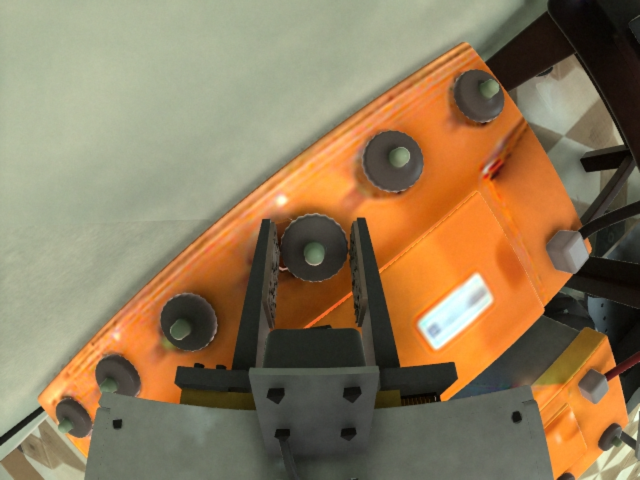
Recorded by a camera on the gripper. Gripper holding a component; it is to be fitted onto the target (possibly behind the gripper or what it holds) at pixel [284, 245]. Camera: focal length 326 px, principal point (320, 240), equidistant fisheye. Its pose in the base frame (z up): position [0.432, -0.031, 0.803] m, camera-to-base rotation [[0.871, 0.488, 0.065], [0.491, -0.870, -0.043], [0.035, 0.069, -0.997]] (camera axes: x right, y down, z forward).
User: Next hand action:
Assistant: Tilt the component's rear end 7 degrees up in the image, pivoting on its leading end. Move the component 16.1 mm left. Then push it straight on.
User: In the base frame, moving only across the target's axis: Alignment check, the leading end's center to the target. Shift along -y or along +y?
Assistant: -y
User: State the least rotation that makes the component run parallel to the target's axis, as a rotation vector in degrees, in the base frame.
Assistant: [-7, -3, 0]
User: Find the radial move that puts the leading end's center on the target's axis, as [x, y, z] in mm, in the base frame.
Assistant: [-13.9, -8.0, 0.0]
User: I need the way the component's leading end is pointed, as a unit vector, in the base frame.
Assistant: [-0.04, 0.11, -0.99]
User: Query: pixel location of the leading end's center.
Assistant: (314, 246)
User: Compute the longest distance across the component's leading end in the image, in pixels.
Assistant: 67 px
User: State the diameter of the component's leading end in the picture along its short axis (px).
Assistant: 65 px
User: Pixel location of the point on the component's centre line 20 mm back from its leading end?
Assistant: (314, 254)
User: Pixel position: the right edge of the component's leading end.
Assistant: (347, 246)
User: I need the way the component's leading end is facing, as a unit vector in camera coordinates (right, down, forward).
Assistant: [-0.02, -0.19, 0.98]
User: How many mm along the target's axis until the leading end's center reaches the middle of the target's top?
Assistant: Hard to tell from nearly end-on: about 0 to 10 mm. A look from the side would help.
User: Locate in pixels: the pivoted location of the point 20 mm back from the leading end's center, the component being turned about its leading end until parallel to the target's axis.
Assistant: (315, 249)
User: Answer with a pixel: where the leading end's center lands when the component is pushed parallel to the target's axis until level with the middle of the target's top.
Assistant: (314, 245)
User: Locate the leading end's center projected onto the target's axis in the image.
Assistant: (284, 246)
